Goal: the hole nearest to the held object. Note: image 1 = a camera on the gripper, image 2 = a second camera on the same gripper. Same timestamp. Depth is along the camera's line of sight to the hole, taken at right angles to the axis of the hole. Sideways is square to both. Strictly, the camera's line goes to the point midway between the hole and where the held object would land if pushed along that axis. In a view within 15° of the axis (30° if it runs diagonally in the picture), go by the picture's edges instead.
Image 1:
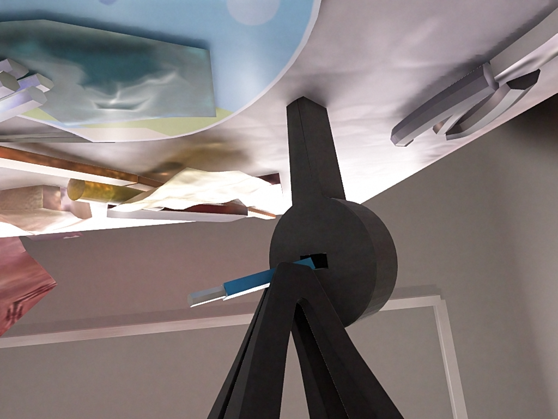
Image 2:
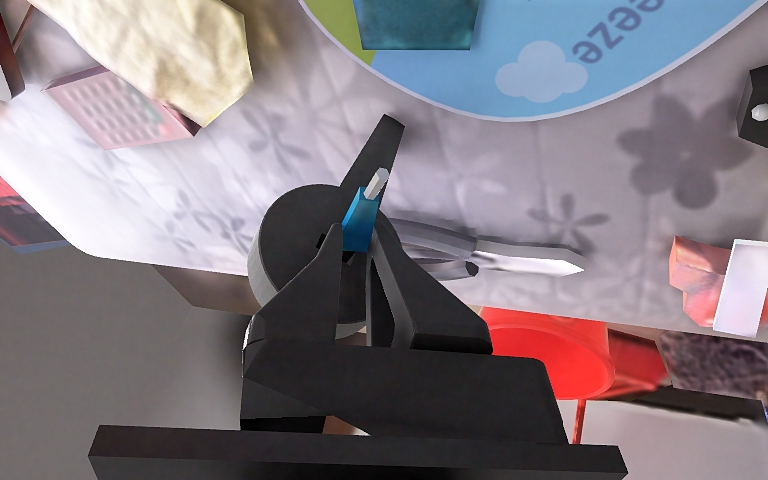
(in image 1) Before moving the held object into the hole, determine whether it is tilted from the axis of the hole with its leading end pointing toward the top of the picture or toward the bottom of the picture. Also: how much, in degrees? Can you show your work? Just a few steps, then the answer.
Leading end at (306, 267)
50 mm back along its center line: (195, 300)
If it were straight, that would be at (205, 280)
The difference has a component of 19.1 px toward the bottom of the picture
At about 3.19 px/mm, that's 19.1 / 3.19 = 6.0 mm
Its back end leans asin(6.0 / 50) = 7° that way, so its leading end points toward the top of the picture
=> up, 7°
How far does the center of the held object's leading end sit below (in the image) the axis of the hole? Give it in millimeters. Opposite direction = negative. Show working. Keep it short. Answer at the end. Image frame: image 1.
Leading end at (306, 267), hole at (313, 262)
Gap along the axis ≈ 9.9 mm
Pushed straight in, it lands at (320, 265)
Its miss has a component of 4.2 px toward the bottom of the picture
Scale that way ≈ 2.19 px/mm
Offset = 4.2 / 2.19 = 1.9 mm
=> 1.9
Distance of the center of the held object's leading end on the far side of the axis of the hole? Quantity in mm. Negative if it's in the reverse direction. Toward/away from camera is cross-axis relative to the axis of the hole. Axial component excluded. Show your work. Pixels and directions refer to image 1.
Image 1: leading end at (306, 267), hole at (313, 262)
Image 2: leading end at (351, 246), hole at (336, 249)
Let g be the gap along the axis, d the offset away from image 1's camera, and s the offset downward in image 1
s ≈ 1.9 mm
In image 1 it looks 3.3 mm out along the axis: 0.62 g + 0.79 d - 0.01 s = 3.3
In image 2 it looks 3.8 mm across the axis (right is positive): -0.97 d + 0.22 s = 3.8
Solving: g = 9.8 mm, d = -3.5 mm
=> -3.5
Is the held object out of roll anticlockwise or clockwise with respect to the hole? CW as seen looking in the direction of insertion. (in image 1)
anticlockwise
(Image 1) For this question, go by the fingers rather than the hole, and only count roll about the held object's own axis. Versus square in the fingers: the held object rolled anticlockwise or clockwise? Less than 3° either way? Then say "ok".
ok
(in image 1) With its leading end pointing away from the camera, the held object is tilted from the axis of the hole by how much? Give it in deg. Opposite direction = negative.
-10
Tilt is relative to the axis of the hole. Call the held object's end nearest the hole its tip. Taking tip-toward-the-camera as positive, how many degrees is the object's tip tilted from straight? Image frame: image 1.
10 degrees
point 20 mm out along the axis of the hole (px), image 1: (284, 265)
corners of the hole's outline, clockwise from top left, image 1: (299, 255), (326, 252), (328, 268), (301, 270)
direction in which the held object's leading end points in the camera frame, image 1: [0.80, -0.10, 0.60]
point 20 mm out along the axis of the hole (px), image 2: (354, 225)
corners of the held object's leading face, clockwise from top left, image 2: (334, 238), (368, 242), (367, 254), (333, 249)
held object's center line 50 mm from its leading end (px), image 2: (377, 177)
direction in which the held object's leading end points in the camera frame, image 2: [-0.21, 0.43, 0.88]
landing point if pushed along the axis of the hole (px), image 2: (342, 256)
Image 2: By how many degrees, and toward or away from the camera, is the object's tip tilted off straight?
9 degrees, away from the camera.
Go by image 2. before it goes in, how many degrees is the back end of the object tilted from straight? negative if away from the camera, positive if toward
+9°
